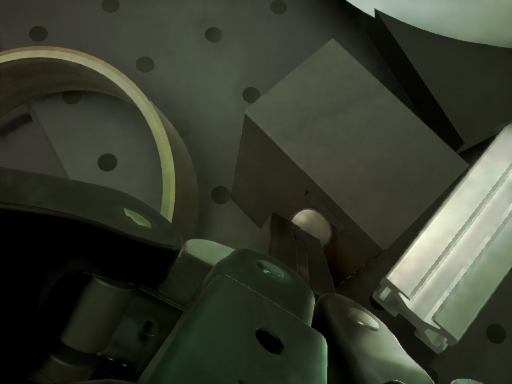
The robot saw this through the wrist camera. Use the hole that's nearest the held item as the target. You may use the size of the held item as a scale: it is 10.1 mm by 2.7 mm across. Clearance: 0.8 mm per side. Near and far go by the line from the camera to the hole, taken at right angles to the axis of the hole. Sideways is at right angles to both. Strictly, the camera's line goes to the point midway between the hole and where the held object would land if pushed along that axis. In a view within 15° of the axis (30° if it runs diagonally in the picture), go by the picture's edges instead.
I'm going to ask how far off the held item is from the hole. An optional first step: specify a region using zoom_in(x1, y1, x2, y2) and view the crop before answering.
zoom_in(280, 160, 380, 260)
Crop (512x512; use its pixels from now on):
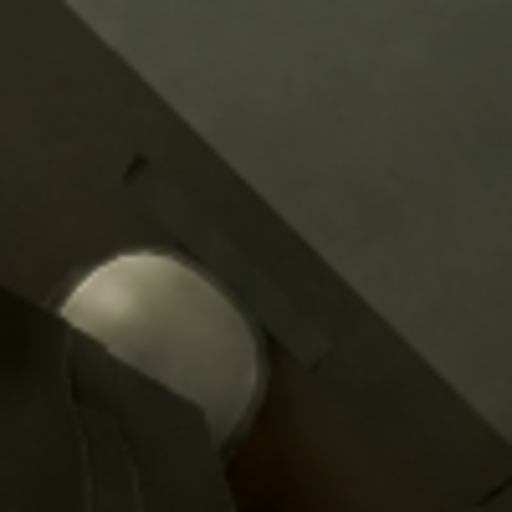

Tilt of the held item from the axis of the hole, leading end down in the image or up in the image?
up

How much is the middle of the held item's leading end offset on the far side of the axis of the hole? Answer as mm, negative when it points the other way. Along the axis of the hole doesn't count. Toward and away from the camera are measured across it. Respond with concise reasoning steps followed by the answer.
Leading end at x=210, y=279, hole at x=226, y=263
Gap along the axis ≈ 0.4 mm
Pushed straight in, it lands at x=217, y=272
Its miss has a component of 13.2 px away from the camera
Scale that way ≈ 8.07 px/mm
Offset = 13.2 / 8.07 = 1.6 mm
Answer: +1.6

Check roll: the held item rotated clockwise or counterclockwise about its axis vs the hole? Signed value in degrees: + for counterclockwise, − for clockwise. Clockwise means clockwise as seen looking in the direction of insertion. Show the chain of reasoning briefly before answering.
Across its leading end, its midline runs from x=138, y=222 to x=281, y=336
Matched to the hole, that would run from x=135, y=225 to x=285, y=333
So it's rolled about 8° clockwise
Answer: -8
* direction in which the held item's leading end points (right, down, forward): [0.59, -0.75, 0.30]
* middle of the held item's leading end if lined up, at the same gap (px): x=219, y=269
